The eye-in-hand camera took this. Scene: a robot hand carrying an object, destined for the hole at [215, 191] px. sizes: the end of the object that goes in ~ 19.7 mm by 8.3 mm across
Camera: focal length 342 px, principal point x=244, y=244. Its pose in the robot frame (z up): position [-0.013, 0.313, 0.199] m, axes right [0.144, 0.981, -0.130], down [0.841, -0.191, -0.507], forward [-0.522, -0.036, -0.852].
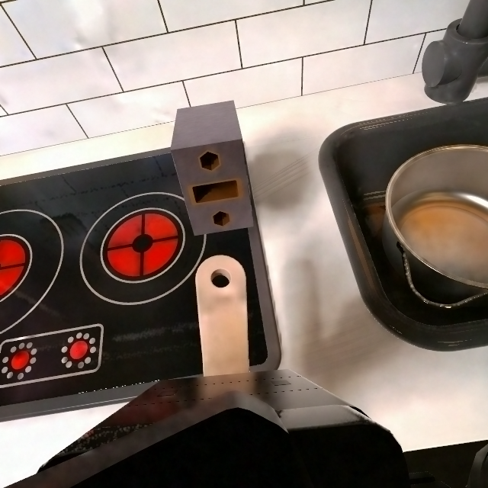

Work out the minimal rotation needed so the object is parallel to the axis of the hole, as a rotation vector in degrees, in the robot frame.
[-1, -27, 4]
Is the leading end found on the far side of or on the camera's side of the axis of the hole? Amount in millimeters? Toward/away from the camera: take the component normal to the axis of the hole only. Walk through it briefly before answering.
Leading end at x=219, y=258, hole at x=215, y=191
Gap along the axis ≈ 32.8 mm
Pushed straight in, it lands at x=216, y=213
Its miss has a component of 21.4 px away from the camera
Scale that way ≈ 1.8 px/mm
Offset = 21.4 / 1.8 = 11.9 mm
So: 11.9 mm to the far side
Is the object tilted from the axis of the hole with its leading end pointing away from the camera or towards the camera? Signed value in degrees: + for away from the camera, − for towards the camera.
-27
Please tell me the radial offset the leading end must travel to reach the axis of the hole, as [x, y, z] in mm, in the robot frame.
[-3.8, 2.3, 11.0]
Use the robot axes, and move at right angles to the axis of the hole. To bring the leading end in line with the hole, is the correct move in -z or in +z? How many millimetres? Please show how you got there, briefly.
Move right ≈ 0.2 mm, along [0.06, 0.99, -0.16]
Move away from the camera ≈ -11.9 mm, along [0.32, -0.17, -0.93]
z: 0.2 × -0.16 + -11.9 × -0.93 = 11.0 mm
So: 11.0 mm +z
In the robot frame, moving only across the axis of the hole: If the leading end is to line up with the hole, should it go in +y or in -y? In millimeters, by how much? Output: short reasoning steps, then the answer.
Move right ≈ 0.2 mm, along [0.06, 0.99, -0.16]
Move away from the camera ≈ -11.9 mm, along [0.32, -0.17, -0.93]
y: 0.2 × 0.99 + -11.9 × -0.17 = 2.2 mm
So: 2.2 mm +y
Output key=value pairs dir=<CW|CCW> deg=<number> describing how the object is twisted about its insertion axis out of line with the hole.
dir=CW deg=9
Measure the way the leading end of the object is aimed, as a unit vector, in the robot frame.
[-0.99, 0.08, 0.14]
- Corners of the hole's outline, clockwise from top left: x=192, y=186, x=236, y=179, x=238, y=196, x=196, y=203
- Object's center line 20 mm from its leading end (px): x=222, y=306
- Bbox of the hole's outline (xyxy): [192, 179, 238, 203]
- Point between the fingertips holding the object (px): x=232, y=463
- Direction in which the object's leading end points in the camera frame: [-0.09, -0.91, 0.40]
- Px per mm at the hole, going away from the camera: 1.9
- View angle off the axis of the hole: 30°
